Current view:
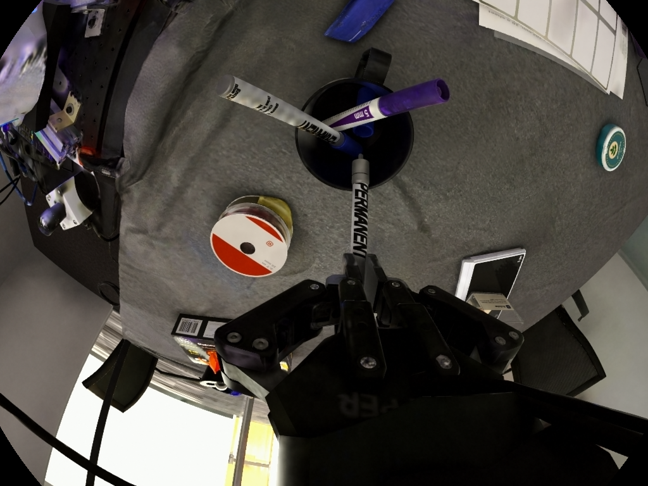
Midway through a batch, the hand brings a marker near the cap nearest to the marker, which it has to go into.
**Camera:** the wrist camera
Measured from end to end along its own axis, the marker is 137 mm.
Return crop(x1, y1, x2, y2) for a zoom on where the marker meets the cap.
crop(300, 90, 430, 220)
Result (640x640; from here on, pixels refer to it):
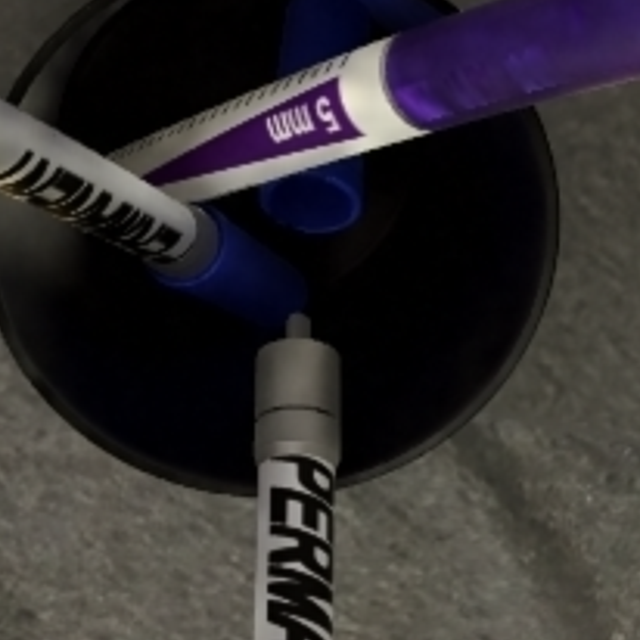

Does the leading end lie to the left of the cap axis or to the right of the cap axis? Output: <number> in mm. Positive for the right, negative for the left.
-0.1

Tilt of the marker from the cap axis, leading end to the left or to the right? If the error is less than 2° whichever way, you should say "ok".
left

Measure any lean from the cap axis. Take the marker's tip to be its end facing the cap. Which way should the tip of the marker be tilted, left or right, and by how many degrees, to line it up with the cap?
Right, 5 degrees

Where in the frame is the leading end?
[298, 314]

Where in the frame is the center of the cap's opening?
[310, 204]

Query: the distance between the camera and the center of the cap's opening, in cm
21.3 cm

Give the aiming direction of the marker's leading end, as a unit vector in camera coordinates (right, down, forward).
[0.06, -0.98, 0.17]

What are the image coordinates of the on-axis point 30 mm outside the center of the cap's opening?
[294, 358]

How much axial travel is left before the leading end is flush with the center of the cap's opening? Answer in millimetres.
22.1 mm

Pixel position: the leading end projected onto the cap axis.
[299, 315]

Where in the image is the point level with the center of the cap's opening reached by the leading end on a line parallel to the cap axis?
[310, 203]

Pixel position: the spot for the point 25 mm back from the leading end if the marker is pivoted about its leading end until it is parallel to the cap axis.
[282, 456]
